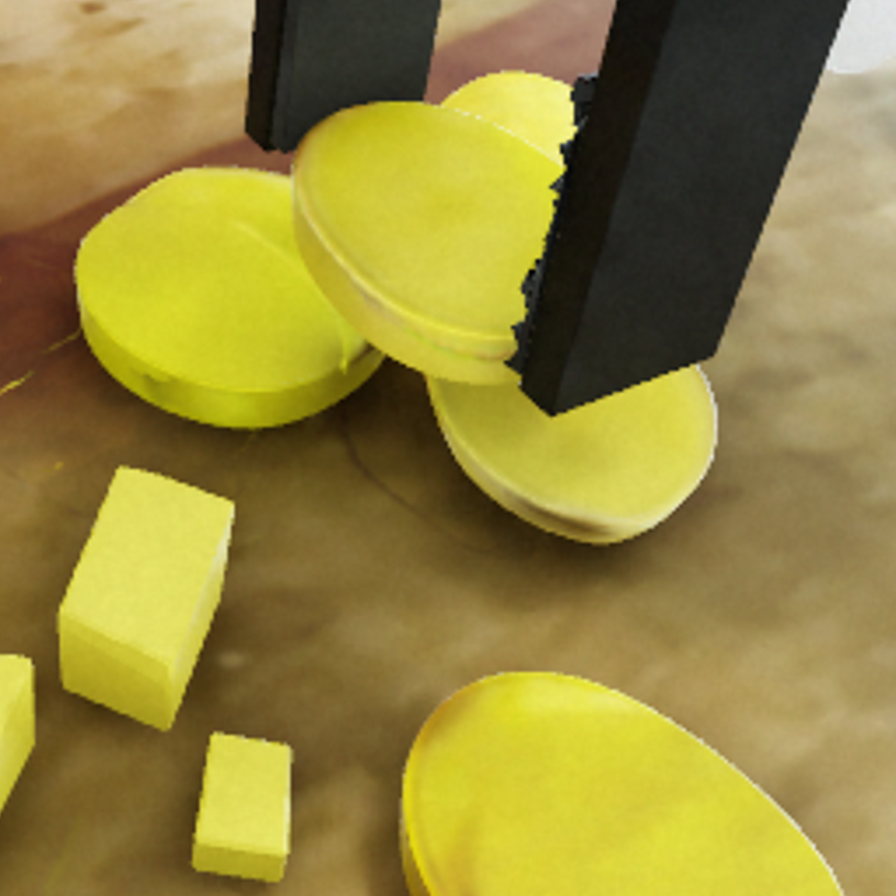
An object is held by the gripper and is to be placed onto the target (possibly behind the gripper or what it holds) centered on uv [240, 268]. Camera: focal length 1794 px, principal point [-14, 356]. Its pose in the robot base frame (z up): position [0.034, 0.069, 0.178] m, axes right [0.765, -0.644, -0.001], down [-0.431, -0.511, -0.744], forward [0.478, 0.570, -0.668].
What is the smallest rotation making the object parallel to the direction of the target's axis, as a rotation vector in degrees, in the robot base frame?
[1, 0, 0]

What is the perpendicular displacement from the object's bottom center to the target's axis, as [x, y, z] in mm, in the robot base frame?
[-4.5, 34.2, 0.0]

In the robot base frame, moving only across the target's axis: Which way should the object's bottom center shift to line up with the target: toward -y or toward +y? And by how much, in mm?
+y, 34.2 mm

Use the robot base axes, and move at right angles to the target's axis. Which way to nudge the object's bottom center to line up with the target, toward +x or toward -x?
-x

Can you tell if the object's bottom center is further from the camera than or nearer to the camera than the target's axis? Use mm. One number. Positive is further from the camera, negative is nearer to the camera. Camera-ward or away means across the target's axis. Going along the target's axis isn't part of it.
-16.5

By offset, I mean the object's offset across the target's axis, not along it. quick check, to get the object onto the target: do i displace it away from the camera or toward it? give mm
away from the camera, 16.5 mm

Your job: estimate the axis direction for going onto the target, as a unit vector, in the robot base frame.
[0.00, 0.00, -1.00]

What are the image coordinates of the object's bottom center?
[439, 262]

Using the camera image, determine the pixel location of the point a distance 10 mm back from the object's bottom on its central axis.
[450, 208]

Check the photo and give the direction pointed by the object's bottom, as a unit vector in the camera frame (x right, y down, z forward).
[0.01, 0.75, 0.66]

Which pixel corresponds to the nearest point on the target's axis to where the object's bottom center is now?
[251, 170]

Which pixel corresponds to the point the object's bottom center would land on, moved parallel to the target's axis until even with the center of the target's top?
[418, 362]
